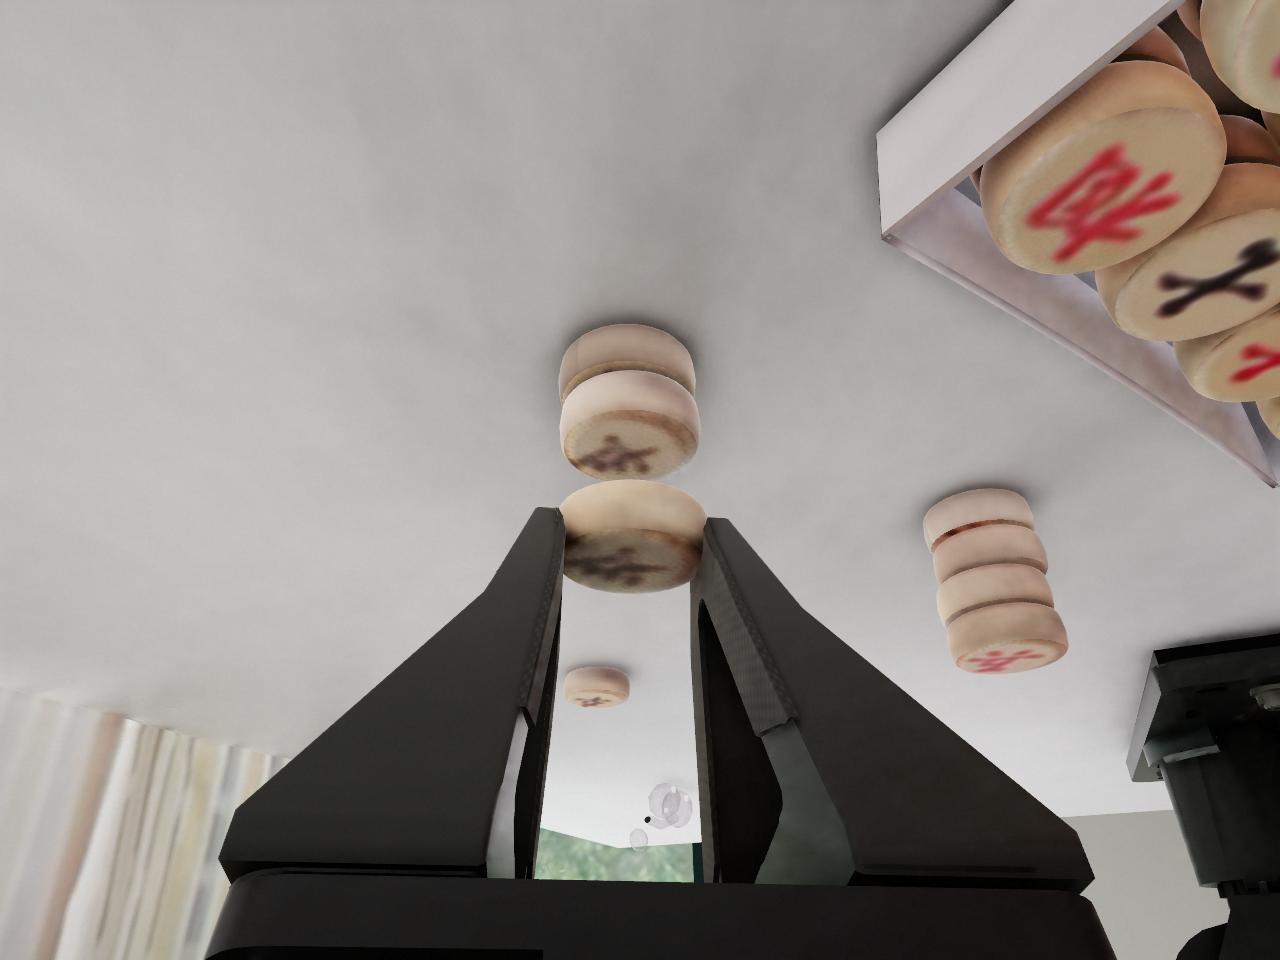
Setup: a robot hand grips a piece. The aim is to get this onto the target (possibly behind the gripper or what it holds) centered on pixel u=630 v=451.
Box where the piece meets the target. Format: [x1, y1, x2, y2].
[440, 280, 760, 600]
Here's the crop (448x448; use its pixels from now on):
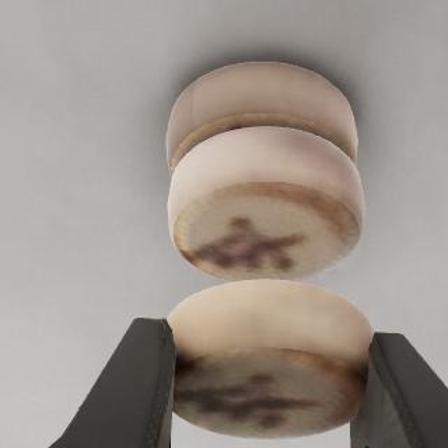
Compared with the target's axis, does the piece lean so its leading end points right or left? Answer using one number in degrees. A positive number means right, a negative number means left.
1
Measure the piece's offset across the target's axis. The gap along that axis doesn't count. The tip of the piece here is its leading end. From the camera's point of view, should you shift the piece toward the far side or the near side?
The far side
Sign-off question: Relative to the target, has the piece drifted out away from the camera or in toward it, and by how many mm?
In toward the camera, 4 mm
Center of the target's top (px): (266,240)
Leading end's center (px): (268,327)
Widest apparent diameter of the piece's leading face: 210 px
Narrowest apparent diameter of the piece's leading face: 102 px
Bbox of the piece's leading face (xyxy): [163, 272, 373, 374]
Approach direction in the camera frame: [-0.01, -0.85, 0.52]
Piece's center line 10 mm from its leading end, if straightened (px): (268,401)
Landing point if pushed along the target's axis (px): (267,224)
